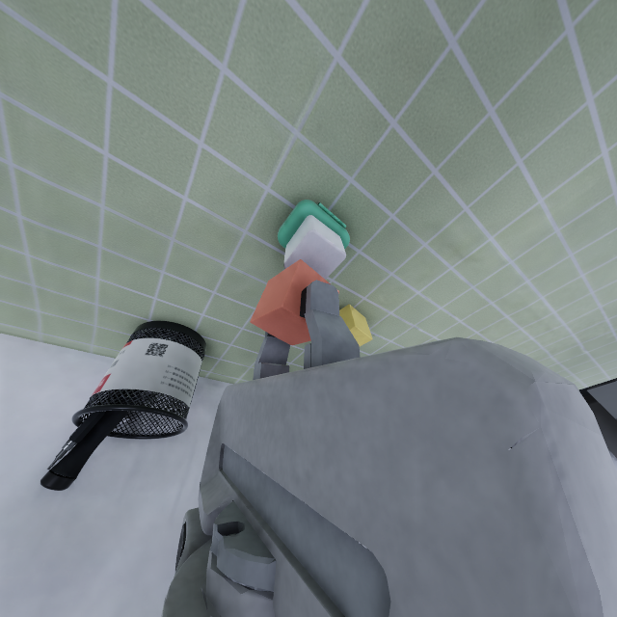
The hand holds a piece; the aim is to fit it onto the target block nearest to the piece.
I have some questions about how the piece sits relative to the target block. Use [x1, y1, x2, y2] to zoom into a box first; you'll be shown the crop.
[240, 210, 390, 360]
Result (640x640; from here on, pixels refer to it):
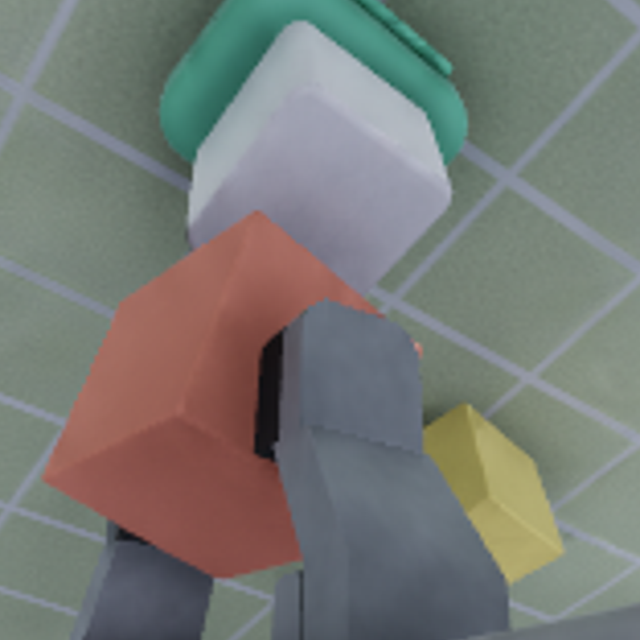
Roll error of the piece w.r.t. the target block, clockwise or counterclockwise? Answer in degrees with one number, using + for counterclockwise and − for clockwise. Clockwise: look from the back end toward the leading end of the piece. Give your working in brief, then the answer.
Across its leading end, its midline runs from (182, 256) to (345, 382)
Matched to the target block, that would run from (174, 262) to (355, 377)
So it's rolled about 8° clockwise
=> -8
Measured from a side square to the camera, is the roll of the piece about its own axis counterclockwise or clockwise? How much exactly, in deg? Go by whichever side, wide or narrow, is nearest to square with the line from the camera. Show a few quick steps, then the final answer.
Across its leading end, its midline runs from (182, 256) to (345, 382)
Square to the camera, that would run from (161, 288) to (376, 356)
So it's rolled about 31° clockwise
=> 31 degrees clockwise
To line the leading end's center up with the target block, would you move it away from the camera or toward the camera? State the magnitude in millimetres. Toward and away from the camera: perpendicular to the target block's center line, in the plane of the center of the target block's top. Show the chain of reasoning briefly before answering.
Leading end at (269, 323), target block at (320, 218)
Gap along the axis ≈ 10.8 mm
Pushed straight on, it lands at (265, 281)
Its miss has a component of 55.6 px away from the camera
Scale that way ≈ 5.21 px/mm
Offset = 55.6 / 5.21 = 10.7 mm
=> 10.7 mm toward
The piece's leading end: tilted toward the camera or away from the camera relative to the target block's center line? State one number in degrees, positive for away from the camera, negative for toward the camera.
-12
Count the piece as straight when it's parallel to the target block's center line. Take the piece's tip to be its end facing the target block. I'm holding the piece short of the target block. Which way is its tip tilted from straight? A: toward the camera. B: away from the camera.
A
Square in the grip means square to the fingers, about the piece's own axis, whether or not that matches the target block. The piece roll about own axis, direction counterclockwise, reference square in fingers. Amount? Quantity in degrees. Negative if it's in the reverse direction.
-10
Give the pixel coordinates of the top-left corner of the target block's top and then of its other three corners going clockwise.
(302, 75), (468, 192), (335, 332), (175, 244)
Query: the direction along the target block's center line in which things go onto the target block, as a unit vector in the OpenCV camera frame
[-0.07, -0.70, 0.71]
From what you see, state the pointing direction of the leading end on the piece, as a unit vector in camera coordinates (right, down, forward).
[0.23, -0.83, 0.52]
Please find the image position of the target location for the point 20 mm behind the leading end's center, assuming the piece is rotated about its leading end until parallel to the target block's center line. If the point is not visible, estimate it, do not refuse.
(276, 412)
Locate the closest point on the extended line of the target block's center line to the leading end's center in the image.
(327, 258)
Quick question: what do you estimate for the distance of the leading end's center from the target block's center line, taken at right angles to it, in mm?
14.7
